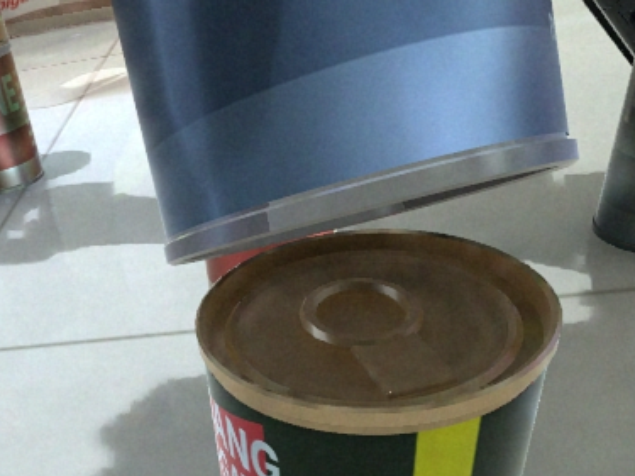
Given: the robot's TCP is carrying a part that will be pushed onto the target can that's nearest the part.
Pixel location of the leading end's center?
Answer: [354, 220]
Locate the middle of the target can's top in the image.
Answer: [365, 302]
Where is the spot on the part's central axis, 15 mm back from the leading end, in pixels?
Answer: [334, 110]
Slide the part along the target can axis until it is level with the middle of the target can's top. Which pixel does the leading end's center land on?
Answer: [352, 307]
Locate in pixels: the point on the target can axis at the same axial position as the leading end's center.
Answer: [368, 215]
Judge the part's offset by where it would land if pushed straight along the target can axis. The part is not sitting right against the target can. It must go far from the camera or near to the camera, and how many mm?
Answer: Far from the camera, by 1.5 mm.
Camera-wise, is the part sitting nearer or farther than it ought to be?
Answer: nearer
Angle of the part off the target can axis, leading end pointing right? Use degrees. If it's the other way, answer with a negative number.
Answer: 11
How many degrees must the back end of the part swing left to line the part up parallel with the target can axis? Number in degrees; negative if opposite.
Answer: -11
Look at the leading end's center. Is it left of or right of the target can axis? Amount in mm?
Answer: 1.8 mm left
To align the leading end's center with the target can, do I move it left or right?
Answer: right
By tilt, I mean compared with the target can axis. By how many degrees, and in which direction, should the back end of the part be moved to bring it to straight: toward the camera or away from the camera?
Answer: 26°, toward the camera
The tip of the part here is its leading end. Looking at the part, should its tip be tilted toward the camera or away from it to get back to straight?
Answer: away
